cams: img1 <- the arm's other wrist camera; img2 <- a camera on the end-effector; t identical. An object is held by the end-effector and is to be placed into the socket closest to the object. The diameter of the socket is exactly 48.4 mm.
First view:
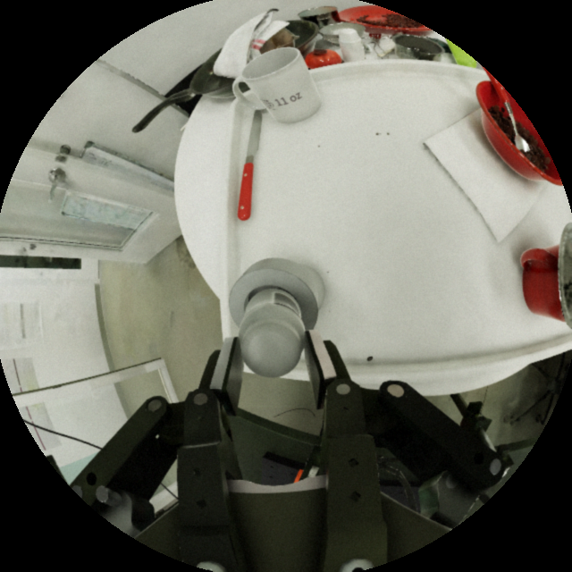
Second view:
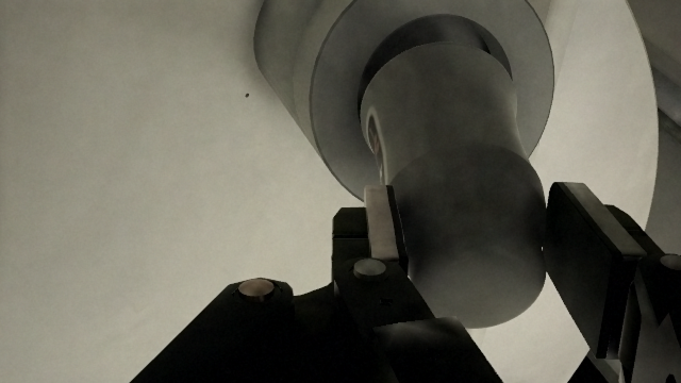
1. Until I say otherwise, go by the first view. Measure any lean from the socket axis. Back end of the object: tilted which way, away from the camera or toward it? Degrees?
Toward the camera, 21°
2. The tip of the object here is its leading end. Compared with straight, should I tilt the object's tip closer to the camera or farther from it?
Closer to the camera.
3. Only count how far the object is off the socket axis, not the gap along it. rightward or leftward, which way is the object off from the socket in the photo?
rightward
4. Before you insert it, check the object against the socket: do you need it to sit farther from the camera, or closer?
Farther
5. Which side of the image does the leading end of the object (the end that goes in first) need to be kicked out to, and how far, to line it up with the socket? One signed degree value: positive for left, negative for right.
-4°
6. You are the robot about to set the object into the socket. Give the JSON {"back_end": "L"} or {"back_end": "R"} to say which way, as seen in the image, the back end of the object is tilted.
{"back_end": "R"}
